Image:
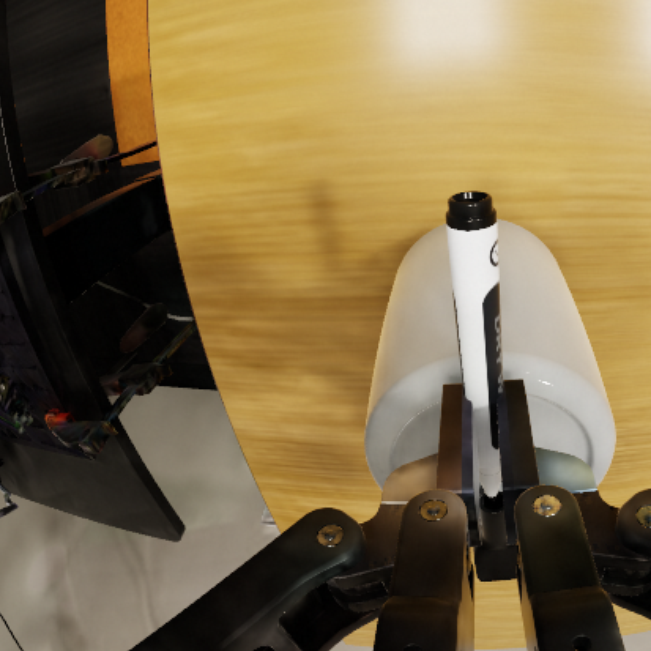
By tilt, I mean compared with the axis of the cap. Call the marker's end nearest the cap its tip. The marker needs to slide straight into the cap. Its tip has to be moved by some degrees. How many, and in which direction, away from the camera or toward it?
2.5 degrees, toward the camera.

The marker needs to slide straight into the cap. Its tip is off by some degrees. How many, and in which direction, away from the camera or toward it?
2.5 degrees, away from the camera.

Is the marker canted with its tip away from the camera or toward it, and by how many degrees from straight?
Tip away from the camera, 2.5°

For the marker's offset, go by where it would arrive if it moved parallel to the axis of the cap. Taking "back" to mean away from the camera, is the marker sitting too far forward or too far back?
too far forward
